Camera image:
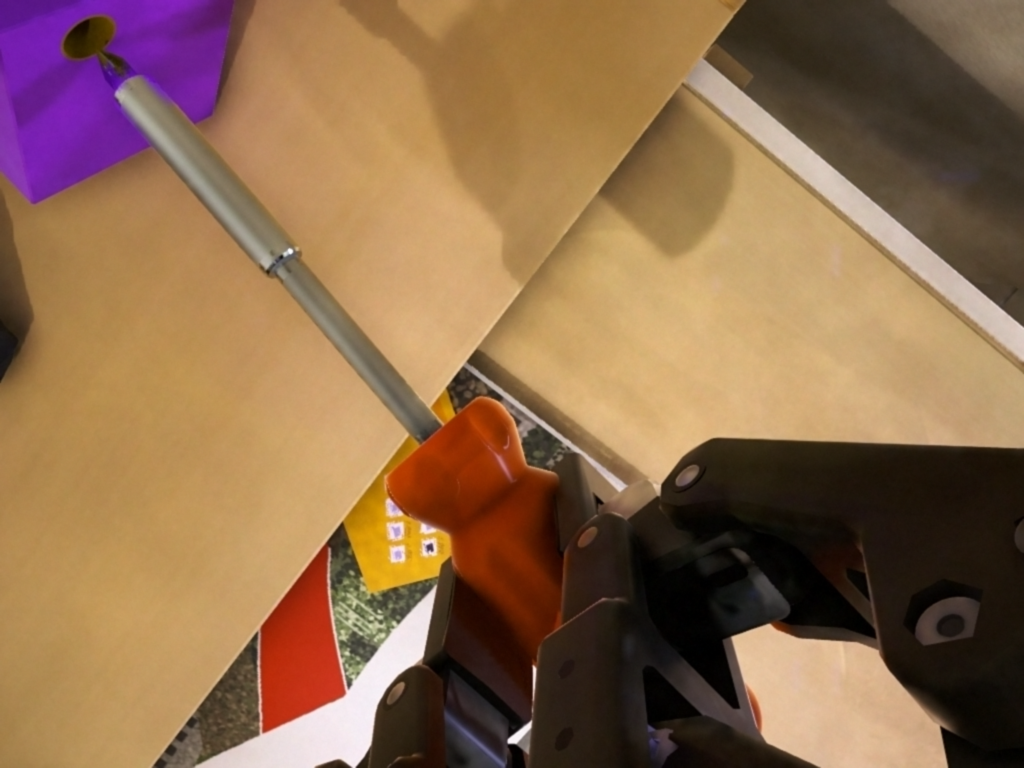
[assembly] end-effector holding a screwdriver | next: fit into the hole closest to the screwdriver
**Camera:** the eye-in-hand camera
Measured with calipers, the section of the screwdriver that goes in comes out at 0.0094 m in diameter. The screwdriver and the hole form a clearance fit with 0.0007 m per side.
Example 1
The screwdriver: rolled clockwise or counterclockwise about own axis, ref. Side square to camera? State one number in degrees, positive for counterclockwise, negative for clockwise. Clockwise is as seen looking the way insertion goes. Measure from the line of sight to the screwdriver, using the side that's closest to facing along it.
-24

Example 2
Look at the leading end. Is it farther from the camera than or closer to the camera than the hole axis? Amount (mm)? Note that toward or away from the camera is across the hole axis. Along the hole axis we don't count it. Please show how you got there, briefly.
Leading end at (98, 50), hole at (89, 38)
Gap along the axis ≈ 1.1 mm
Pushed straight in, it lands at (94, 46)
Its miss has a component of 9.6 px farther from the camera
Scale that way ≈ 3.07 px/mm
Offset = 9.6 / 3.07 = 3.1 mm
Answer: Farther, 3.1 mm

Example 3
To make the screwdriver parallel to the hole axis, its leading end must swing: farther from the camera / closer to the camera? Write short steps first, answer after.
If it were straight, the screwdriver would be seen about 61° from end-on
It's seen about 53° from end-on
Its back end leans 61 - 53 = 8° closer to the camera, so its leading end points farther from the camera
Answer: Closer

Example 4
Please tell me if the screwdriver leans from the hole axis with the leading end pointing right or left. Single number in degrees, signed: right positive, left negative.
1

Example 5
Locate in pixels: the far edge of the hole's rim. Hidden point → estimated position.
(99, 50)

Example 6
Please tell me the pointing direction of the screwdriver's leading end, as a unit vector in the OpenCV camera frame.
[-0.66, -0.75, 0.00]

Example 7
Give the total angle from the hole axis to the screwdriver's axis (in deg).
8°
